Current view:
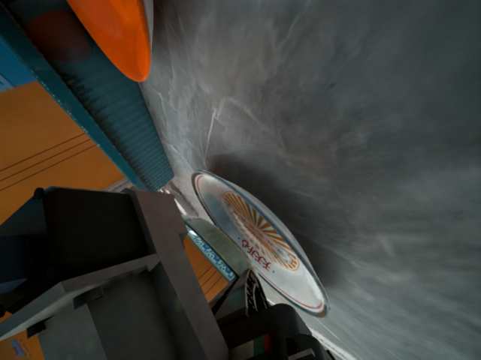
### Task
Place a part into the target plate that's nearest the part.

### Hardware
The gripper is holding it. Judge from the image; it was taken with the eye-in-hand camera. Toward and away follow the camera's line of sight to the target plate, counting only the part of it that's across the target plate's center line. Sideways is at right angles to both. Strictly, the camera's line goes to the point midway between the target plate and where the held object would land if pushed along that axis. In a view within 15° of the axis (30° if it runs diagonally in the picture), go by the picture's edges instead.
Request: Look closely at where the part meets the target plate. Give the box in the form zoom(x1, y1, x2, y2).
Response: zoom(120, 90, 390, 360)
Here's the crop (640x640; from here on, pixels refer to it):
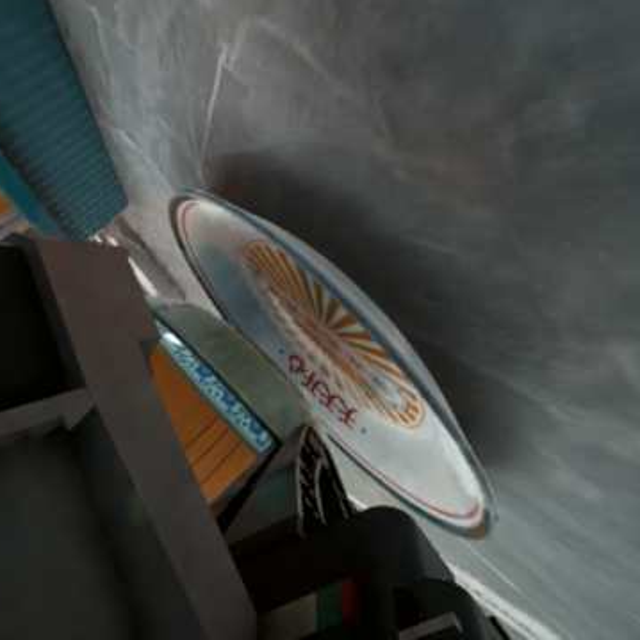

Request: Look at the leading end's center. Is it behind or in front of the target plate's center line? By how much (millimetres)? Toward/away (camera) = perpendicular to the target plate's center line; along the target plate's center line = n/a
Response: Hard to tell from this view: somewhere between 23.0 mm behind and 39.0 mm behind. I'd look again from closer, or from another side.

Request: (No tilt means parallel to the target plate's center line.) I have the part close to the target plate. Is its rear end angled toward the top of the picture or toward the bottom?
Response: Bottom

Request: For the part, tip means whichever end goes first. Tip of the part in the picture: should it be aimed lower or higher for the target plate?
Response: lower
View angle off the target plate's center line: 78°
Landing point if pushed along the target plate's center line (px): (274, 357)
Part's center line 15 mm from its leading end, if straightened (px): (238, 393)
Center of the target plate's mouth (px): (295, 360)
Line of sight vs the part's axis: 80°
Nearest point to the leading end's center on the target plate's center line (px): (279, 376)
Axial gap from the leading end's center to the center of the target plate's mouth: 9.6 mm
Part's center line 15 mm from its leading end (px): (239, 394)
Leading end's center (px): (260, 371)
